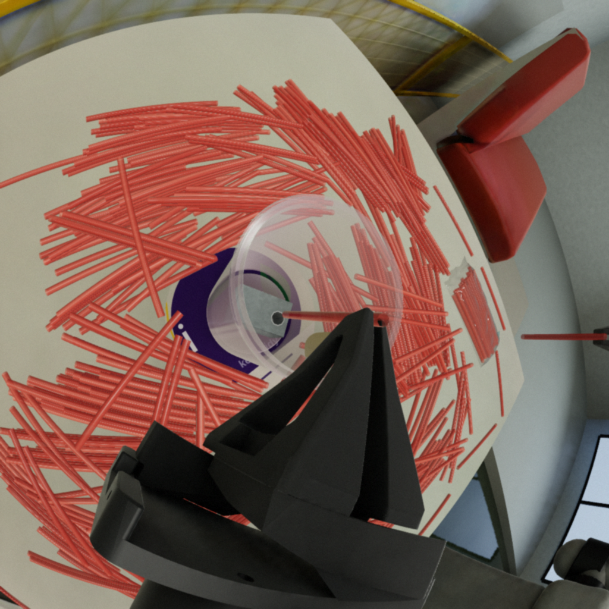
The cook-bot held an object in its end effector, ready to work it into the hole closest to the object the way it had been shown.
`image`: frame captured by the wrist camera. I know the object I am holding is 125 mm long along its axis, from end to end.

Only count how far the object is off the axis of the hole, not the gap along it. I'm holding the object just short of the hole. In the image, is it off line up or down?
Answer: up
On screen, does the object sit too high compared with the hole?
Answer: Yes
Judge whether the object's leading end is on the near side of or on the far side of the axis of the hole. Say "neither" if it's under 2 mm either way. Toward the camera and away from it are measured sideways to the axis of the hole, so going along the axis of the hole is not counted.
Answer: Far side
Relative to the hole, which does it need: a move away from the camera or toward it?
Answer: toward
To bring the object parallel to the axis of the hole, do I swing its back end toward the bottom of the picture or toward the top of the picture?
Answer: Up
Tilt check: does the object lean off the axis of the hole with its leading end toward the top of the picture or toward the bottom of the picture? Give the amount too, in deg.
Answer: Up, 5°
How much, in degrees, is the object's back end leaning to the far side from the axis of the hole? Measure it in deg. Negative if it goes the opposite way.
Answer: -8
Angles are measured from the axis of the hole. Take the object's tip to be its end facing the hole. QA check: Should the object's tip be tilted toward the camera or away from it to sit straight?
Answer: The tip should be tilted 8° toward the camera.
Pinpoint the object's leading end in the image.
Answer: [285, 314]
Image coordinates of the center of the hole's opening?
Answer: [277, 318]
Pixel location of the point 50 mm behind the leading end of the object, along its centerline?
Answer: [309, 315]
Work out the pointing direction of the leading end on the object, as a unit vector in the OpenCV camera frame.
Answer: [-0.36, 0.01, 0.93]
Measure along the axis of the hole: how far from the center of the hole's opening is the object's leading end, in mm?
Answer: 2 mm
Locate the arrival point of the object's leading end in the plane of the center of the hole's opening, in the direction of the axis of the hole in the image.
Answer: [284, 314]
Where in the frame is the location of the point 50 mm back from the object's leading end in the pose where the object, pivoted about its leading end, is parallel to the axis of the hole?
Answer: [318, 307]
